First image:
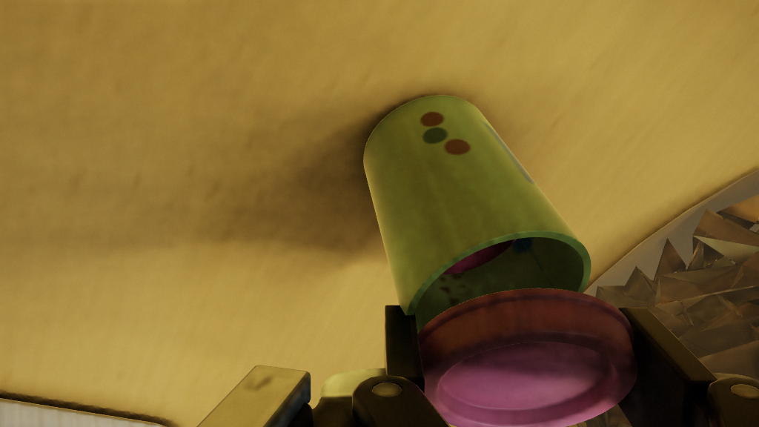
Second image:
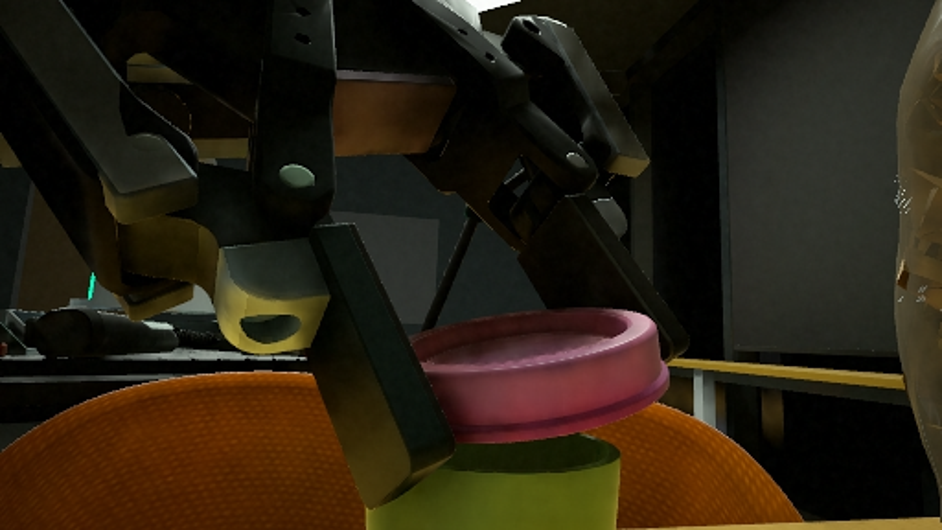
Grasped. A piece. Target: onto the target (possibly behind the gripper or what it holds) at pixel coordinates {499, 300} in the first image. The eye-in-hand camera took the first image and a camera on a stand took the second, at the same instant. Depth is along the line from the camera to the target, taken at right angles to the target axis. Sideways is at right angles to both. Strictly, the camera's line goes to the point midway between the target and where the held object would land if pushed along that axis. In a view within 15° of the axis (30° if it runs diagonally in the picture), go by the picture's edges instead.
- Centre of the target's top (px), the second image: (491, 441)
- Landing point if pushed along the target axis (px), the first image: (502, 314)
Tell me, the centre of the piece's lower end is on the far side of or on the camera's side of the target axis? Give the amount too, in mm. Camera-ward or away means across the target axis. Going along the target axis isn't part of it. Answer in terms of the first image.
Far side, 6 mm
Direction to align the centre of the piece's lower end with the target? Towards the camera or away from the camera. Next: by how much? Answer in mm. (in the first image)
Towards, 6 mm
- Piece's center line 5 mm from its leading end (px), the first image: (522, 370)
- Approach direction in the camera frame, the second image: [-0.04, 0.99, -0.14]
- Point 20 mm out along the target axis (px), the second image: (495, 329)
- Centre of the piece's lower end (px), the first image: (519, 350)
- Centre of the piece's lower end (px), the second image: (521, 385)
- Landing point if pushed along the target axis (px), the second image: (519, 446)
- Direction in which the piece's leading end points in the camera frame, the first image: [-0.01, -0.75, 0.66]
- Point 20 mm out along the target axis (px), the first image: (535, 374)
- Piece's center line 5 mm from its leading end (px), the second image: (517, 357)
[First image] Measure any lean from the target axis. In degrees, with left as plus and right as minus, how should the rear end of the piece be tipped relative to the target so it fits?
-15°
